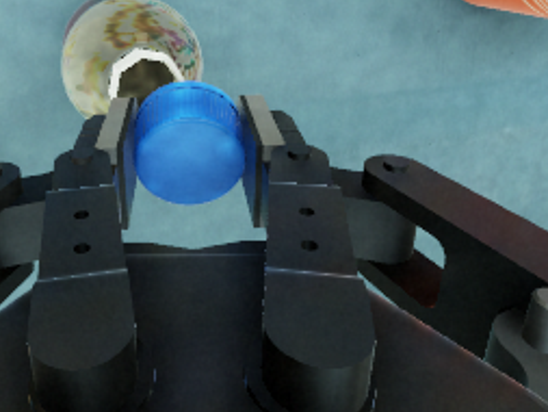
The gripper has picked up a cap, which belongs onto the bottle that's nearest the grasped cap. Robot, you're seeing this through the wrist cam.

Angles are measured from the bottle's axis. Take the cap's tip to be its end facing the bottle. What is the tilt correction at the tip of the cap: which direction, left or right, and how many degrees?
Left, 9°

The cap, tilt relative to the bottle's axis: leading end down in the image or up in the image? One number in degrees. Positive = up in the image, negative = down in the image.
+19

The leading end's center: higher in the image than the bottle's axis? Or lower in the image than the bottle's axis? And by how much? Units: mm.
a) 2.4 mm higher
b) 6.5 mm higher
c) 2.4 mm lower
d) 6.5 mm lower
d

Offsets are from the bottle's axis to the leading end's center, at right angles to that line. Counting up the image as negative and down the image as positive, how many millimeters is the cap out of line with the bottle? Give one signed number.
+6.5 mm
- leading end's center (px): (187, 127)
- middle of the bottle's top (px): (149, 91)
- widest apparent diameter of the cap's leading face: 106 px
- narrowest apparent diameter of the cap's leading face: 88 px
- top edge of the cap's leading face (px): (188, 80)
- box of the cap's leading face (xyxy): [134, 80, 240, 169]
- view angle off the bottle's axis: 13°

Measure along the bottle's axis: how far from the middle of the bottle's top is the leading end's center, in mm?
Unclear when looking along the axis: probably 9 to 28 mm. A look from the side would help.
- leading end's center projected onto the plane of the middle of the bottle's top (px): (174, 109)
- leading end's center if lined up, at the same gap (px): (159, 105)
